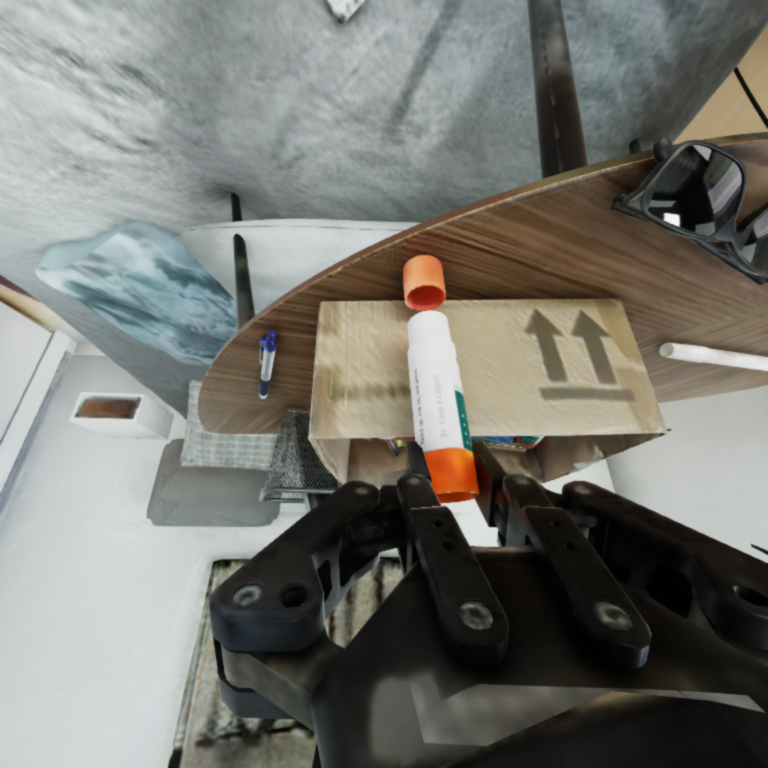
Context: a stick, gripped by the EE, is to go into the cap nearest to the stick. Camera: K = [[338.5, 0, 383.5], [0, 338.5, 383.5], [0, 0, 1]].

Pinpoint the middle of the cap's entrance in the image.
[425, 298]
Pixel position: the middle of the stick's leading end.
[427, 324]
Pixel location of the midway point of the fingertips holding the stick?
[443, 460]
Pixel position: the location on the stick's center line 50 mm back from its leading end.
[437, 400]
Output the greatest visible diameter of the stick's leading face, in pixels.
40 px
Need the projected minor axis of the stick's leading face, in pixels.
25 px
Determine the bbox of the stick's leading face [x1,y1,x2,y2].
[407, 310, 447, 336]
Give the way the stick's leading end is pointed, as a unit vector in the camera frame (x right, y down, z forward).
[-0.04, -0.87, 0.49]
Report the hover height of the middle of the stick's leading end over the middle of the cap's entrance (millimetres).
24.7 mm
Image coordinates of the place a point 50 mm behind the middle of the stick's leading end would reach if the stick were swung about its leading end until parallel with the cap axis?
[435, 403]
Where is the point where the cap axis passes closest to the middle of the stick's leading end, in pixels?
[428, 331]
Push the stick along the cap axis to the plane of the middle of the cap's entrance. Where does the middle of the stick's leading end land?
[424, 290]
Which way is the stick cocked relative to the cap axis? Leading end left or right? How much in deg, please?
left, 1 deg
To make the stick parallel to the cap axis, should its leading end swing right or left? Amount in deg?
right, 1 deg
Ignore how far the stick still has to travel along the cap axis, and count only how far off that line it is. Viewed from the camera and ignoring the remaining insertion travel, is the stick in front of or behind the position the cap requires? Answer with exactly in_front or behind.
in_front
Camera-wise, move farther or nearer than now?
Farther
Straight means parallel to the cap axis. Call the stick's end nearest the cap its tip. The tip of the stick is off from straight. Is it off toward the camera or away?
away
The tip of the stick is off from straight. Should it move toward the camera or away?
toward
